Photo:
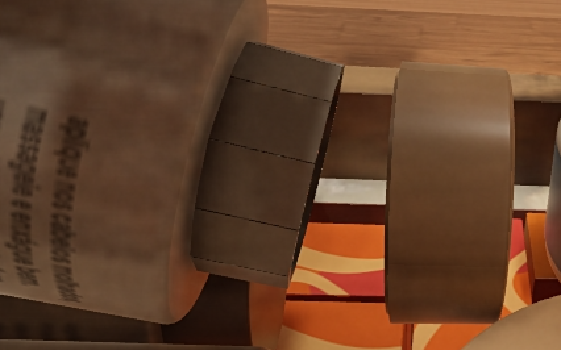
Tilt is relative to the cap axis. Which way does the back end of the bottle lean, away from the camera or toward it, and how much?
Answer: Toward the camera, 7 degrees.

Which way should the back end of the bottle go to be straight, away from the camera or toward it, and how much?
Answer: Away from the camera, 7 degrees.

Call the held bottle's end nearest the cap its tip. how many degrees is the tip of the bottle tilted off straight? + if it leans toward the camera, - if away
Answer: -7°

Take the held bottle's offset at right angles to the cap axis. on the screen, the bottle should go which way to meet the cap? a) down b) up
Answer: a

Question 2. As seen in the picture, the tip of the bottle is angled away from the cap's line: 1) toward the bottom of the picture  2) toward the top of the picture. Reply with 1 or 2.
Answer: 1
